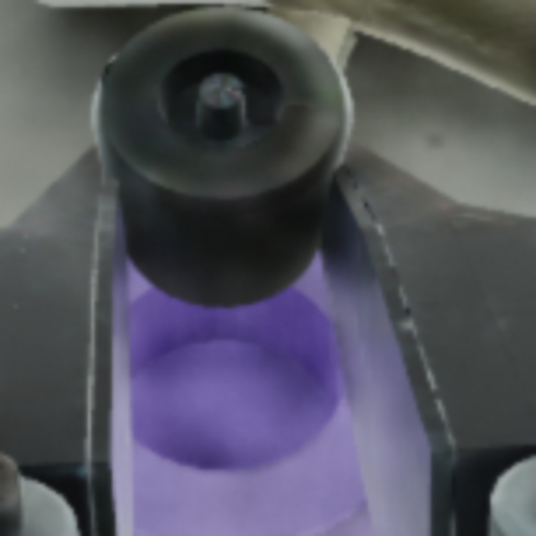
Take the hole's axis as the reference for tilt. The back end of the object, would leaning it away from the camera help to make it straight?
Yes
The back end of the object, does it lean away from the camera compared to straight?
No
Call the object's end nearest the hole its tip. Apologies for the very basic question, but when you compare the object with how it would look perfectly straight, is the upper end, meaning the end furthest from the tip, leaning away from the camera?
No
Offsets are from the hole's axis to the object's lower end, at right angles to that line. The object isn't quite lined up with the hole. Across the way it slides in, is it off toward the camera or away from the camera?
away
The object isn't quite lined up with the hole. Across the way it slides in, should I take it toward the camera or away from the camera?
toward
